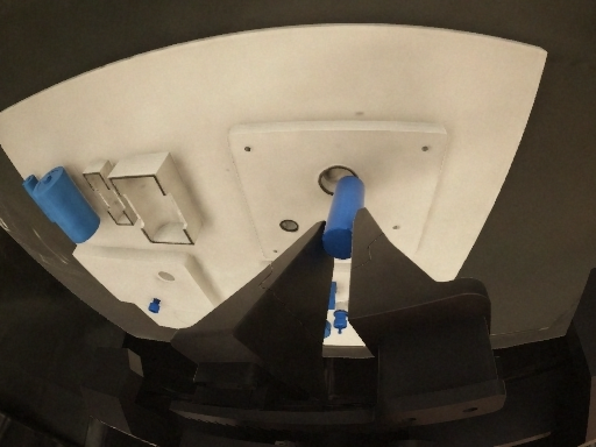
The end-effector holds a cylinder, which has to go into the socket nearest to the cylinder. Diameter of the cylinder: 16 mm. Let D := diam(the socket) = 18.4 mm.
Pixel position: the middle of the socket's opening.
(338,181)

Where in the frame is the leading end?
(350,189)

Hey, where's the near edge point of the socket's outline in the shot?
(338,168)

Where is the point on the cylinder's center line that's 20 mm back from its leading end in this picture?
(347,207)

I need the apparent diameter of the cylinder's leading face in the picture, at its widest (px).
30

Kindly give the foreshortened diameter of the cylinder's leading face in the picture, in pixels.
27

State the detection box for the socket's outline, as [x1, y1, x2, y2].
[321, 168, 355, 193]

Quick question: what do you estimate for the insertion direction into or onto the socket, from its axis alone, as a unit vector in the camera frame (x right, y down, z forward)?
[0.11, -0.76, 0.64]

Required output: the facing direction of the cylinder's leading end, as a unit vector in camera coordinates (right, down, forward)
[0.21, -0.53, 0.82]

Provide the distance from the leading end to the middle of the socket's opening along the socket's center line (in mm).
5.6

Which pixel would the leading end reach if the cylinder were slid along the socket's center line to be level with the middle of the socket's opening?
(350,182)

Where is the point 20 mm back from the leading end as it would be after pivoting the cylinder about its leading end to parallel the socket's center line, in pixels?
(350,217)

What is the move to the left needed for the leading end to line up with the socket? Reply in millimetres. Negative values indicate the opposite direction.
6.3

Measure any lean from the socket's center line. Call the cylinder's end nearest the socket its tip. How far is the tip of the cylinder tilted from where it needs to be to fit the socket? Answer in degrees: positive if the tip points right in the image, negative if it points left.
+5°

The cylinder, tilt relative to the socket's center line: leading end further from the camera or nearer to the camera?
Further
